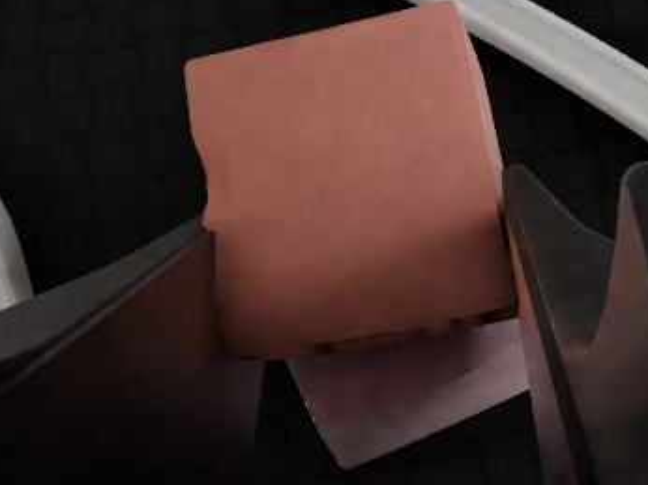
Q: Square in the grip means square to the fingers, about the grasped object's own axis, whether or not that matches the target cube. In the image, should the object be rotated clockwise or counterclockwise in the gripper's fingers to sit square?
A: clockwise

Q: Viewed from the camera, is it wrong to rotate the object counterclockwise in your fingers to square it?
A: Yes

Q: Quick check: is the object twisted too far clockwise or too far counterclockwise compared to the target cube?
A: clockwise

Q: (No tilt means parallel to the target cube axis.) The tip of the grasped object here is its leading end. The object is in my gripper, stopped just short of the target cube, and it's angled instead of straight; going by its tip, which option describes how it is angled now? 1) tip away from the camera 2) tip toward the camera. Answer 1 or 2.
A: 1

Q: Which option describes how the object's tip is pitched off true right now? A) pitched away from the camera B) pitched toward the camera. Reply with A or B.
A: A

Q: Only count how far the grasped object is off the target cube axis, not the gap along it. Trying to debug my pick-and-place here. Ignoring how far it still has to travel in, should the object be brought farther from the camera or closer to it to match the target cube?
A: Closer

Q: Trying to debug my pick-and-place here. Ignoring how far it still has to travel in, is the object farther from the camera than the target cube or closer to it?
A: Farther

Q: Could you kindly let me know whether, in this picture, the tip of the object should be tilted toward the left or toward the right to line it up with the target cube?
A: The tip should be tilted toward the left.

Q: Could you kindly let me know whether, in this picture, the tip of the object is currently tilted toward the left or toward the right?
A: The tip is tilted toward the right.

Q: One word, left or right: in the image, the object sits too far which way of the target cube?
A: right

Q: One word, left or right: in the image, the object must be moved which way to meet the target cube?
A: left
